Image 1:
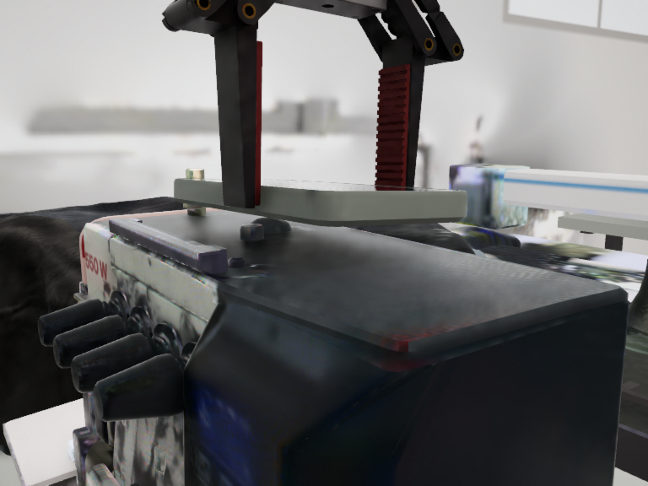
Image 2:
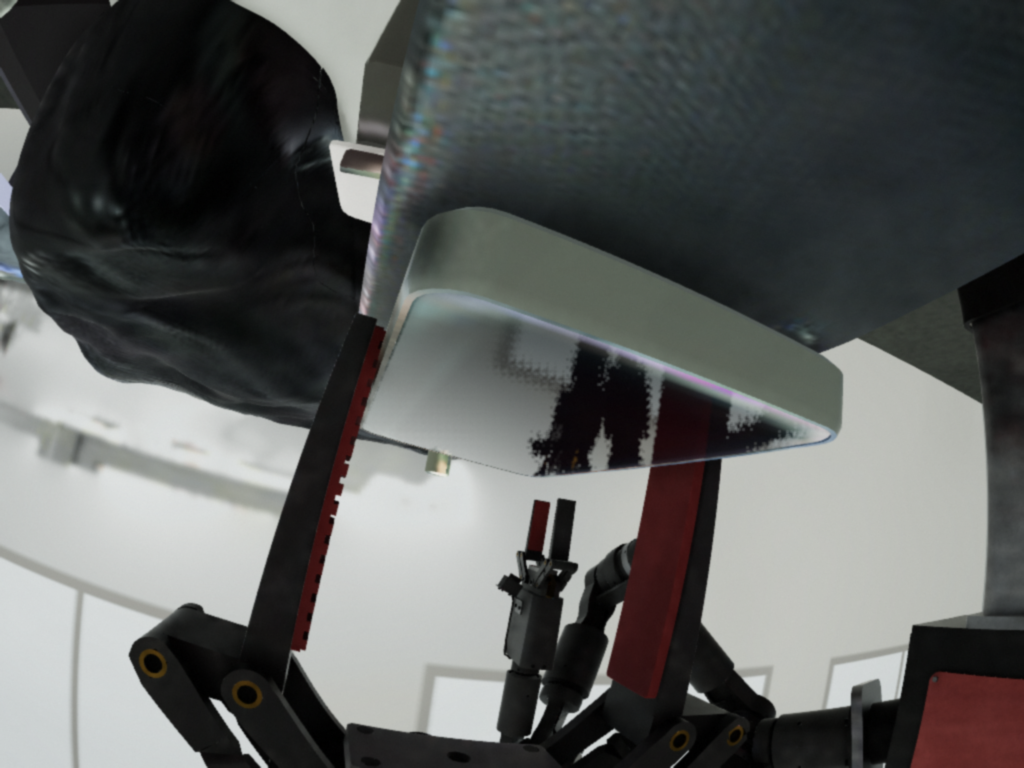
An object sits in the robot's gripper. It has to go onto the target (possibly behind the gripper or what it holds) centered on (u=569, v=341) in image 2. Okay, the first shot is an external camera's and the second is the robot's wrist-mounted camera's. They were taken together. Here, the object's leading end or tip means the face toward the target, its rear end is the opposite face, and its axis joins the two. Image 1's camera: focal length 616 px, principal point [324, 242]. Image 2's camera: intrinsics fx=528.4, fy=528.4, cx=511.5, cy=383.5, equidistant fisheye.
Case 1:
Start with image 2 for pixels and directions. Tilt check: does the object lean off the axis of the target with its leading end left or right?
right
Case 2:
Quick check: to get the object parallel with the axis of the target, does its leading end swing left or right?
left
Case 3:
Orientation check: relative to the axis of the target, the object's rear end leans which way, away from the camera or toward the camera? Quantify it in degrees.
1 degree away
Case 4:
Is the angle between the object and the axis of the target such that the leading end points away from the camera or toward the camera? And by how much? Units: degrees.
1 degree toward
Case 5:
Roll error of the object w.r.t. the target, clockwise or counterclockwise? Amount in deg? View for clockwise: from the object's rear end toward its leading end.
1 degree clockwise
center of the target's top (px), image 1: [286, 245]
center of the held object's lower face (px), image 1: [300, 210]
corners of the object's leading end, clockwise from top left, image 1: [171, 201], [286, 200], [472, 222], [326, 227]
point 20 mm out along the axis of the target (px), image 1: [285, 205]
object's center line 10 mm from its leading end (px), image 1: [301, 190]
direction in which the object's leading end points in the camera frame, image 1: [-0.03, 0.99, 0.12]
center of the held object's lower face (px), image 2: [520, 389]
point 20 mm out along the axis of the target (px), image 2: [560, 407]
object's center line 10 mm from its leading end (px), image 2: [512, 423]
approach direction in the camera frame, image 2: [0.15, -0.95, 0.29]
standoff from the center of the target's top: 16.4 mm
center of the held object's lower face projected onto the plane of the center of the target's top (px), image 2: [528, 335]
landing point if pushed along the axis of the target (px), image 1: [301, 241]
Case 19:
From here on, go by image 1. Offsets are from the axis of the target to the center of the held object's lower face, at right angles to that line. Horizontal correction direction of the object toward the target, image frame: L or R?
L
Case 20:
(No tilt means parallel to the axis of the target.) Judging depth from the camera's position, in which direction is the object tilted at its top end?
Away from the camera's position
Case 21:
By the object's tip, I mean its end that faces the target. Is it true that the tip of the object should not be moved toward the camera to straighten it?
Yes
